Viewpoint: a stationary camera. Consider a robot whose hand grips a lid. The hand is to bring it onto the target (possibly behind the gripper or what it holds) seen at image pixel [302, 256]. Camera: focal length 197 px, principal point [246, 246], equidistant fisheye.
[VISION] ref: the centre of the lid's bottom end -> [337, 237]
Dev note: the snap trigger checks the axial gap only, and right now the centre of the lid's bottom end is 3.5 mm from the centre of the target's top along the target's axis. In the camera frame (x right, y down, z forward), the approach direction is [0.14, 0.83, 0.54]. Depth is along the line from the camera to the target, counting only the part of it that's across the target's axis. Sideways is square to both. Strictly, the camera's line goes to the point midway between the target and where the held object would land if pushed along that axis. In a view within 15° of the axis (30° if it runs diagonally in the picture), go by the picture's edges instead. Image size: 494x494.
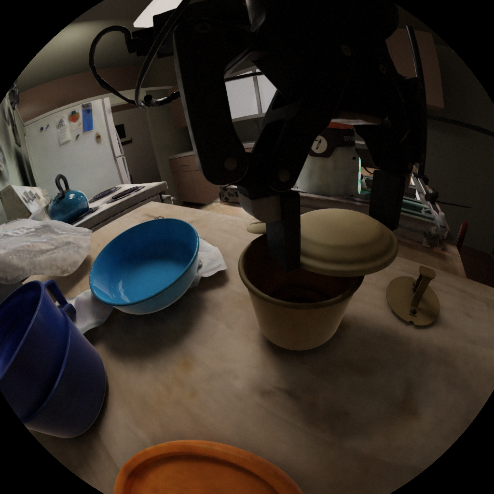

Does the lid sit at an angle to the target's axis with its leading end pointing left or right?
right
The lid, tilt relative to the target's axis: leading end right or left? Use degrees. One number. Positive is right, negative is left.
+2.4
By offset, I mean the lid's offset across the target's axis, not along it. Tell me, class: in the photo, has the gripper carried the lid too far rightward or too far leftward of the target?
It has carried it too far rightward.
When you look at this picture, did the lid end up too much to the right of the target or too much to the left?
right
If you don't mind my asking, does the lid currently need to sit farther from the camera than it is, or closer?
closer
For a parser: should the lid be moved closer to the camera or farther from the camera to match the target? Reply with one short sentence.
It should be moved closer to the camera.
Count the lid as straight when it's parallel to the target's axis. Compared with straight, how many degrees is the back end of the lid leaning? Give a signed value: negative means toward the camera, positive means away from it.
+3.3°
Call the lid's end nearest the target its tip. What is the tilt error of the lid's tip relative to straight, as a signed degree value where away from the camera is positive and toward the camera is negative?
-3.3°
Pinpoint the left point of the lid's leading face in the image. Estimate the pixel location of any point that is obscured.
[276, 235]
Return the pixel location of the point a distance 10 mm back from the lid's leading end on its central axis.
[338, 221]
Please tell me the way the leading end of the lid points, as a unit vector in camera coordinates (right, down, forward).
[0.16, 0.87, 0.47]
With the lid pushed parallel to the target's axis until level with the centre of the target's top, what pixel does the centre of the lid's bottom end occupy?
[336, 242]
